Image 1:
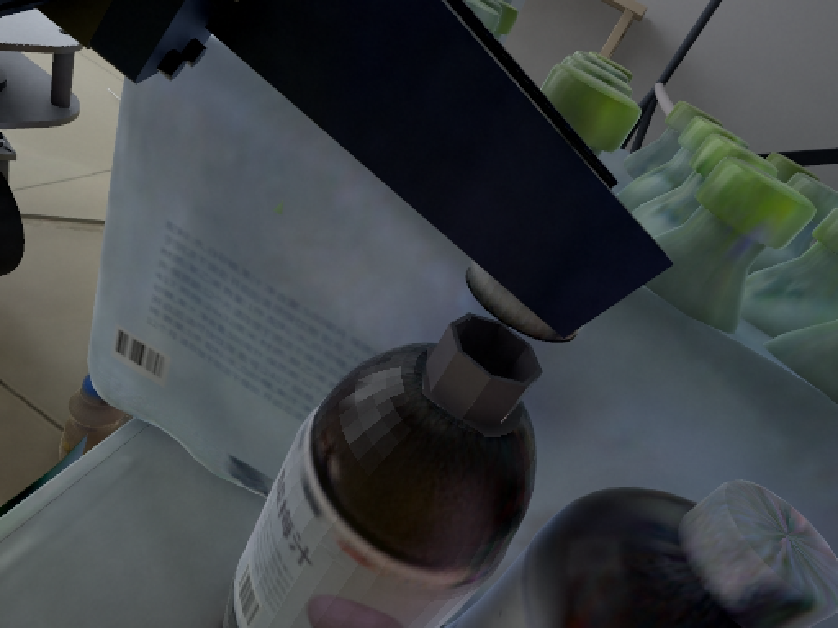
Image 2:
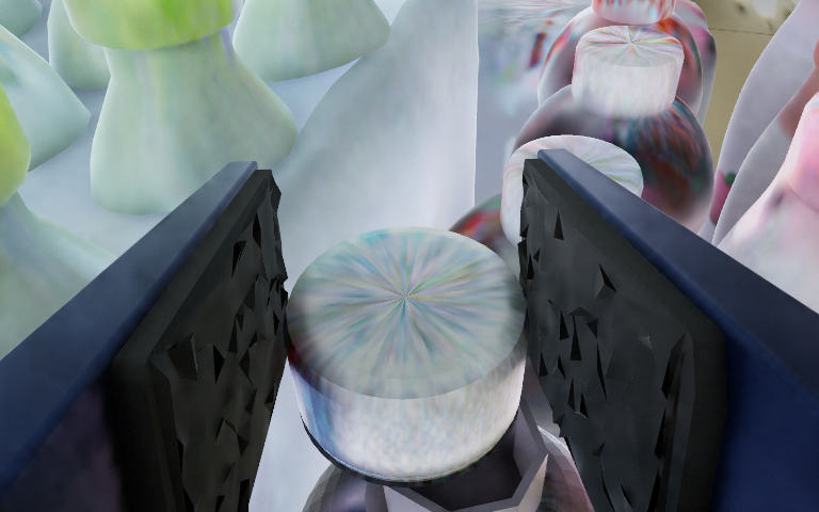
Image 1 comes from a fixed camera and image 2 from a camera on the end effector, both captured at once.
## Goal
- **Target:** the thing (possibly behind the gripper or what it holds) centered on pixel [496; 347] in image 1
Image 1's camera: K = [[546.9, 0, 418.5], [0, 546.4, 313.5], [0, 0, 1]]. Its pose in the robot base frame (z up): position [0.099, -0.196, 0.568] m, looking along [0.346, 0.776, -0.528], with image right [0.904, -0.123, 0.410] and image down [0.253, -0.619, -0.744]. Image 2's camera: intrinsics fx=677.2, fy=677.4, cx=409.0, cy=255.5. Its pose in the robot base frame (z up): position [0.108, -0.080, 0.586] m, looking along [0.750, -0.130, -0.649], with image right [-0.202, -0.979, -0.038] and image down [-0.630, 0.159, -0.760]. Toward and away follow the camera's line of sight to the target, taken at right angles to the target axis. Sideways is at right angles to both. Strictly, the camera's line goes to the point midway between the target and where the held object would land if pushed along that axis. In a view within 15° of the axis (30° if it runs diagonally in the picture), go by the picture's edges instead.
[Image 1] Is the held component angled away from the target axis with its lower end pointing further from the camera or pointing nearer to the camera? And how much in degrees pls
Further, 0.7°

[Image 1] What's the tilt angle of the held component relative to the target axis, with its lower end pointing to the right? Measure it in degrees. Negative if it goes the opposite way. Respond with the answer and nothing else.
1.1

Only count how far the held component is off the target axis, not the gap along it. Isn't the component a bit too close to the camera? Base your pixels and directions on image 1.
No

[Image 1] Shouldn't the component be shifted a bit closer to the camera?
Yes
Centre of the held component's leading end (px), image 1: (522, 299)
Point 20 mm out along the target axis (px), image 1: (538, 287)
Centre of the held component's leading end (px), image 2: (409, 386)
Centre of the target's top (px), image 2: (460, 440)
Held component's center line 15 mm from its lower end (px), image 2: (405, 315)
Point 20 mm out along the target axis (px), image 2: (462, 354)
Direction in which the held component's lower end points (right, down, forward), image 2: [0.03, 0.75, 0.67]
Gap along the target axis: 11.6 mm
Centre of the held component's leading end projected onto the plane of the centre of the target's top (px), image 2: (411, 433)
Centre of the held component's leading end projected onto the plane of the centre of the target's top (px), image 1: (500, 332)

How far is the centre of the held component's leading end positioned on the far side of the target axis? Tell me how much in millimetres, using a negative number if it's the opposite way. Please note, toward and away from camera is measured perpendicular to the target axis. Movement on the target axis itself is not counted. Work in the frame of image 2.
1.4
